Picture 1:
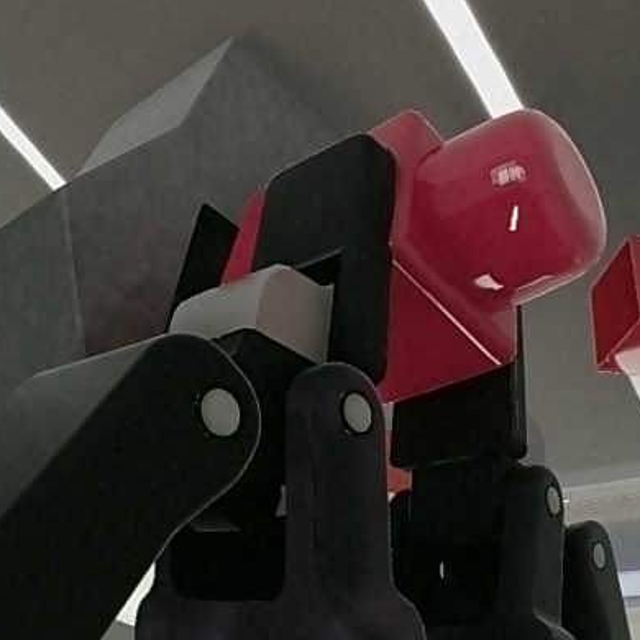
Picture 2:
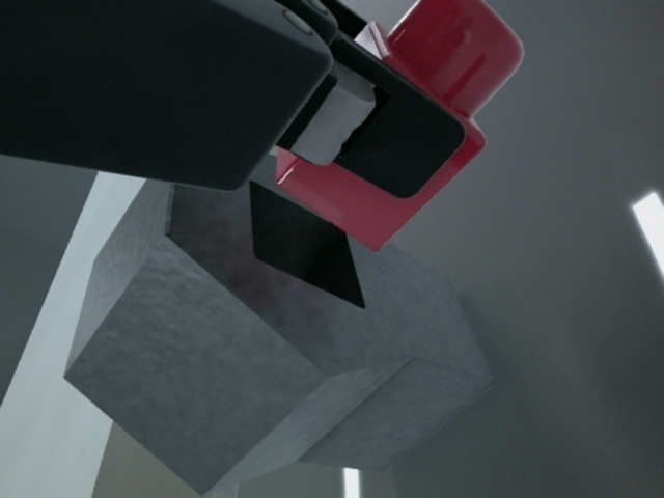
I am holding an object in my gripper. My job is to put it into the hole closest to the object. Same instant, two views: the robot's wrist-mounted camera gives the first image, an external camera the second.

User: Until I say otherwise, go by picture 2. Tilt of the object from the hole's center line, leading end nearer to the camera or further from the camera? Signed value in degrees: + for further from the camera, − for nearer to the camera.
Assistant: -1

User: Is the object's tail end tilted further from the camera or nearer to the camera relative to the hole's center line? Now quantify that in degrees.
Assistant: Further, 1 degree

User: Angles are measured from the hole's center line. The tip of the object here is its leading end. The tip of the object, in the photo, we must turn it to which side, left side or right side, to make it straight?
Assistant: right

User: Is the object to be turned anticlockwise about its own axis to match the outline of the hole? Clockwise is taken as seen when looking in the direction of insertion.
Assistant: Yes

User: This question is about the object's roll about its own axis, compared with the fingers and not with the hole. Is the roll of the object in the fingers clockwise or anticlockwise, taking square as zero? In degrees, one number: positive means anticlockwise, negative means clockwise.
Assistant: -10

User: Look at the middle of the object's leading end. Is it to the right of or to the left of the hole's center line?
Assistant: Left

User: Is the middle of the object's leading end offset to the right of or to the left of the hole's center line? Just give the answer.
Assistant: Left
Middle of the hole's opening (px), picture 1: (247, 315)
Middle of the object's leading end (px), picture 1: (290, 308)
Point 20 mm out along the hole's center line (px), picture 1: (322, 287)
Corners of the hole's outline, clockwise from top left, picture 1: (202, 200), (317, 285), (295, 427), (157, 350)
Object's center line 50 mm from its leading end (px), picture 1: (536, 197)
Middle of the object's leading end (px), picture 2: (325, 189)
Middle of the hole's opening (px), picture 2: (305, 242)
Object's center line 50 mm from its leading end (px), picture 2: (468, 34)
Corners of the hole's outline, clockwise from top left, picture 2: (248, 178), (345, 230), (366, 310), (253, 257)
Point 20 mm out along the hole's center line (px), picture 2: (351, 189)
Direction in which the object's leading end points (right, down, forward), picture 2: [-0.64, 0.65, 0.41]
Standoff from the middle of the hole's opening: 15.3 mm
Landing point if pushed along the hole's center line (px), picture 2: (291, 229)
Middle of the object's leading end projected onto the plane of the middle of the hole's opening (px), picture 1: (233, 328)

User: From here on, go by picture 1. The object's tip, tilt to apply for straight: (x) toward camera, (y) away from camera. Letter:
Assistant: y

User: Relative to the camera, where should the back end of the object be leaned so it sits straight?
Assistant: Toward the camera

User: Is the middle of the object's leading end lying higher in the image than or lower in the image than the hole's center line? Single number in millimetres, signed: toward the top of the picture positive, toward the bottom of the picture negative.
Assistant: -1.6

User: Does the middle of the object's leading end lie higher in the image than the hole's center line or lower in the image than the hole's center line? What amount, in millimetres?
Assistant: Lower, 1.6 mm
